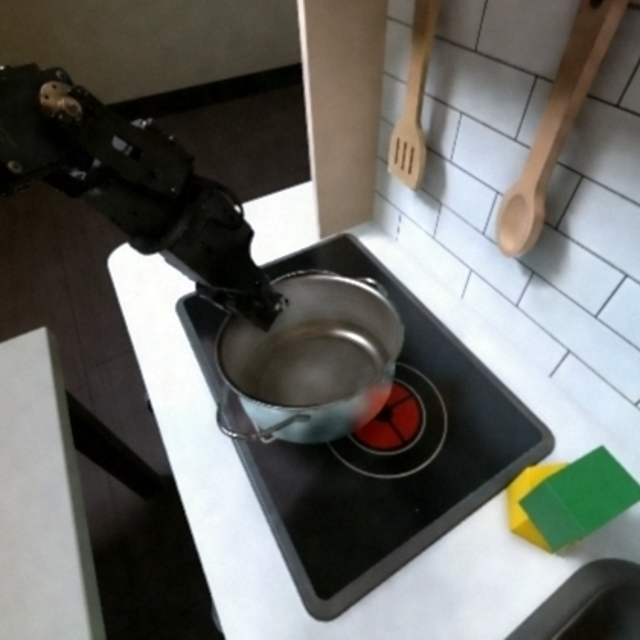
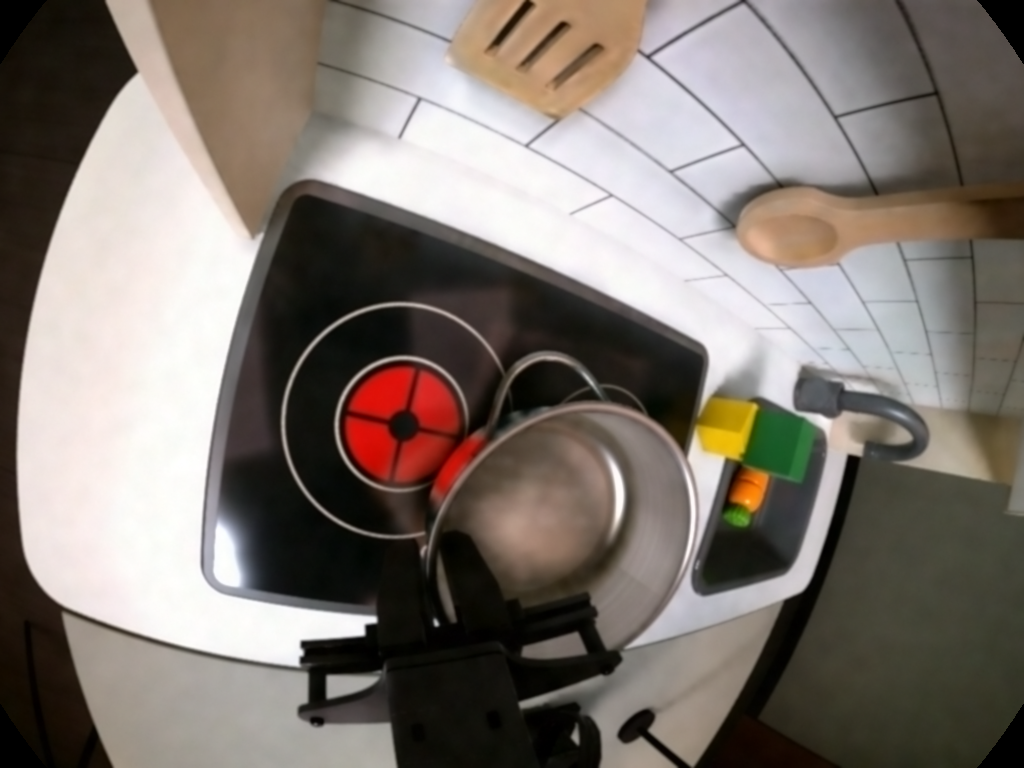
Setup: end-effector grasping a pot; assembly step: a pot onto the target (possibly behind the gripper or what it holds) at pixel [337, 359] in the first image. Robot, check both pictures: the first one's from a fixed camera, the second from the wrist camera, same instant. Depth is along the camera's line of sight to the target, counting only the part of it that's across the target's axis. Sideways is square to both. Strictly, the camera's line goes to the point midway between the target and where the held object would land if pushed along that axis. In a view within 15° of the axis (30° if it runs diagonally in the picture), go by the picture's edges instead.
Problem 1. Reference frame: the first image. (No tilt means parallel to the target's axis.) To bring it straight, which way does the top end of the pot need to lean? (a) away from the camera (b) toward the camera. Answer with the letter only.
b
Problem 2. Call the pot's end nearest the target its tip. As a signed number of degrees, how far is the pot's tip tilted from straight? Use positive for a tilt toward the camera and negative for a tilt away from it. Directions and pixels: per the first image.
+8°
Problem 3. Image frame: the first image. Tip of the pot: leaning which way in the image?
Right
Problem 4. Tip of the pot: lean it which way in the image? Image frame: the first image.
Left
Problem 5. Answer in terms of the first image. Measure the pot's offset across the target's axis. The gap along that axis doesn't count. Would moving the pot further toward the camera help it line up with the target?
No
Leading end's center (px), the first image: (317, 380)
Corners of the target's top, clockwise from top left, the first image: (180, 300), (346, 234), (547, 437), (320, 606)
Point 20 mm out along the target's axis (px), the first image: (337, 344)
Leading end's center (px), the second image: (533, 515)
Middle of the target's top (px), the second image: (510, 456)
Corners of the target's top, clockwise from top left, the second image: (297, 189), (705, 356), (637, 600), (213, 582)
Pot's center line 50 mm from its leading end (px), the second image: (581, 555)
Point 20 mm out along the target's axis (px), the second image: (530, 466)
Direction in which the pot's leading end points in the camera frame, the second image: [-0.33, -0.03, 0.95]
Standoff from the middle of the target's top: 1.1 cm
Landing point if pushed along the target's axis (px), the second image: (522, 508)
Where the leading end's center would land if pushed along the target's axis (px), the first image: (318, 388)
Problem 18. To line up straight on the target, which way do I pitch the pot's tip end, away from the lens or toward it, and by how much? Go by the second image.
Toward the lens, 8°
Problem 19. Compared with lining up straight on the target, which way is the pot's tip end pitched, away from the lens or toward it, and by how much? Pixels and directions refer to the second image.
Away from the lens, 8°
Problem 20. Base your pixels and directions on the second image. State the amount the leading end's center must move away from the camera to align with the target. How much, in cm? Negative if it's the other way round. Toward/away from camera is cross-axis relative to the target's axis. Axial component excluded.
-2.3
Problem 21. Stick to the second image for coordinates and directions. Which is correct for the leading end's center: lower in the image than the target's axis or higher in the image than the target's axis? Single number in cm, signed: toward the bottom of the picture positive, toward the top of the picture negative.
1.9
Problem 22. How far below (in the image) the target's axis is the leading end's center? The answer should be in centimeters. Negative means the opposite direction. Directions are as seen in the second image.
1.9
